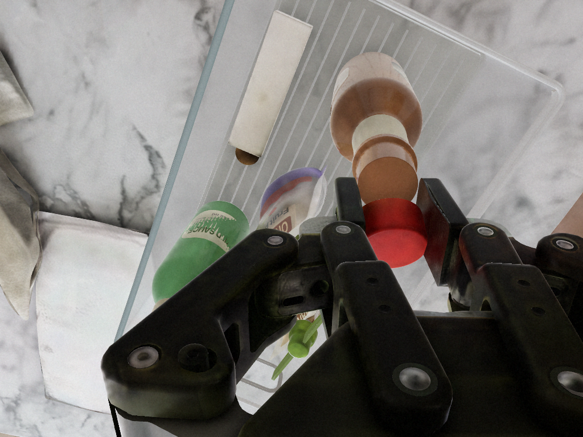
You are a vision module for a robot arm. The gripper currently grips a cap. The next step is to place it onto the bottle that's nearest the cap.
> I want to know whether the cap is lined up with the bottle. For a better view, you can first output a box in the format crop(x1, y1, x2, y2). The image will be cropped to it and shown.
crop(310, 90, 500, 280)
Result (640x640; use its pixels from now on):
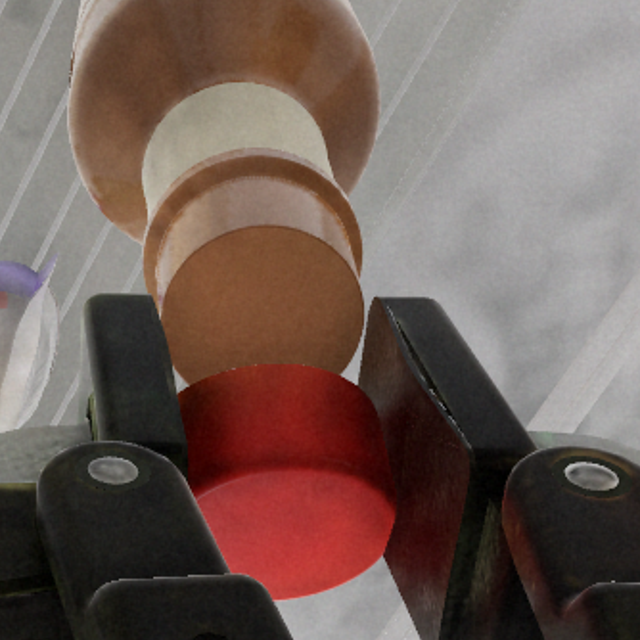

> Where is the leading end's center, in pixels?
(259, 441)

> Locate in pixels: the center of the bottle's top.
(261, 321)

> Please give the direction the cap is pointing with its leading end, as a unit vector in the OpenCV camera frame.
[0.03, -0.79, 0.62]

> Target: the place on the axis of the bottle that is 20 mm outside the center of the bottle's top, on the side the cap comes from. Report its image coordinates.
(271, 398)

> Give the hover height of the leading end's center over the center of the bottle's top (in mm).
16.1 mm

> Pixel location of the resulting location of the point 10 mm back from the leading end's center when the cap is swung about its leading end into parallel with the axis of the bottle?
(264, 487)

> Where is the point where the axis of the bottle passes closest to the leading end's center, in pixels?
(269, 382)

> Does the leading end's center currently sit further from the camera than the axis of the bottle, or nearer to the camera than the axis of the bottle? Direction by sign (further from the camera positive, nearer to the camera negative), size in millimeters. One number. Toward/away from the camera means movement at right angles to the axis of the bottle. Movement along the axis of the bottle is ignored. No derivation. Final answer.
6.6

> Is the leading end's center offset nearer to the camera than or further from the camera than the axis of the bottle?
further

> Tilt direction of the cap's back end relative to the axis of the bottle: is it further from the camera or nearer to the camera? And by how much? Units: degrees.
further, 25°

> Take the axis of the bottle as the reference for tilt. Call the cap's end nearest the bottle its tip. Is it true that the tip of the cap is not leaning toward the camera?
No

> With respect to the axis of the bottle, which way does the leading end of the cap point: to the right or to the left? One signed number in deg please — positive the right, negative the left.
0
